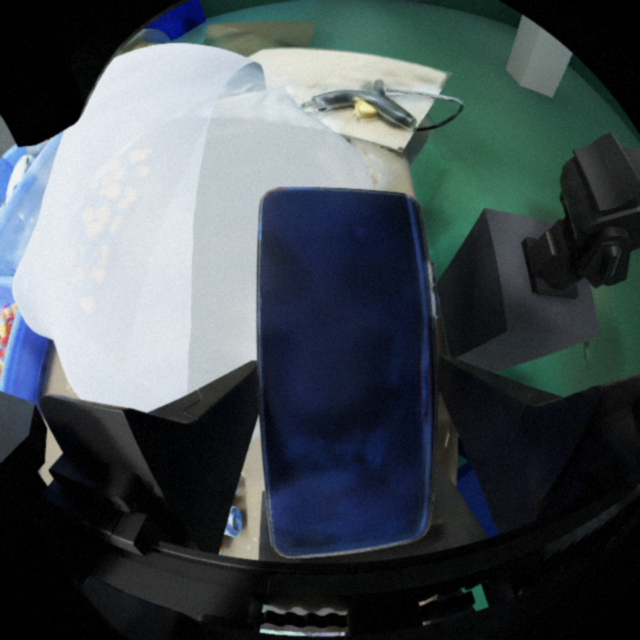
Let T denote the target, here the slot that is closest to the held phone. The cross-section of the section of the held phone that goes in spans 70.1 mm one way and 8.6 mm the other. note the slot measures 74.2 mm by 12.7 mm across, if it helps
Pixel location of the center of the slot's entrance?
[374, 549]
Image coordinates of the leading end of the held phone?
[353, 549]
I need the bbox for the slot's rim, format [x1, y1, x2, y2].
[295, 517, 453, 574]
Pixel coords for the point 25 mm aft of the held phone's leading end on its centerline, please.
[353, 505]
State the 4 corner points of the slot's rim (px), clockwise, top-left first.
[295, 552], [443, 517], [453, 535], [296, 574]
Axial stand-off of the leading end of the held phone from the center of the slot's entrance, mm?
7.8 mm
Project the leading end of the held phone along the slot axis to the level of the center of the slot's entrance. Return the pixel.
[354, 556]
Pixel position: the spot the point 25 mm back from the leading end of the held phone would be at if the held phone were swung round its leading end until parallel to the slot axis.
[348, 521]
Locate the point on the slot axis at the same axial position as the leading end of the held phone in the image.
[374, 542]
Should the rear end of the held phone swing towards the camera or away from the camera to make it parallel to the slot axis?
towards
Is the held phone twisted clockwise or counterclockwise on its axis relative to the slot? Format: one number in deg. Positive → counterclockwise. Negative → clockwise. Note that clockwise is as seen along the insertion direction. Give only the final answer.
1
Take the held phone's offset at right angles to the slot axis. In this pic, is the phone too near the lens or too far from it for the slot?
Too near
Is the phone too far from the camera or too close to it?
Too close to the camera, by 2.2 mm.
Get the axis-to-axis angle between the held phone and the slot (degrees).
23
